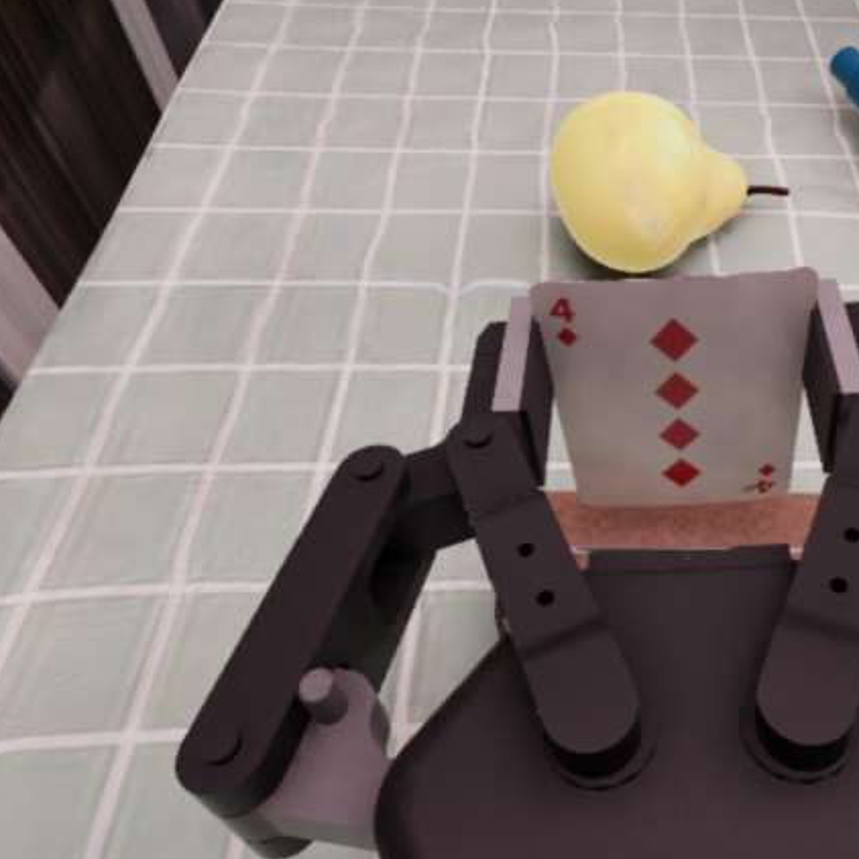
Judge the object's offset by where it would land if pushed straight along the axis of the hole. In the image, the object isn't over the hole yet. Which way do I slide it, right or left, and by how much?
Right, 1.2 mm

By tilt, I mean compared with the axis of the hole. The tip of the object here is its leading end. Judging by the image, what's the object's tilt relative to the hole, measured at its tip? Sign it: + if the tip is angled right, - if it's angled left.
6°

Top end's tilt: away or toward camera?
toward

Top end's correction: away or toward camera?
away

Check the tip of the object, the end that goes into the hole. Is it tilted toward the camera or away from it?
Away from it

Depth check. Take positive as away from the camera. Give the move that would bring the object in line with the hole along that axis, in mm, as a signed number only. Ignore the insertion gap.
-7.2

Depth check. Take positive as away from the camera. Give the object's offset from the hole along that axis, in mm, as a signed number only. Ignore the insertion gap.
+7.2
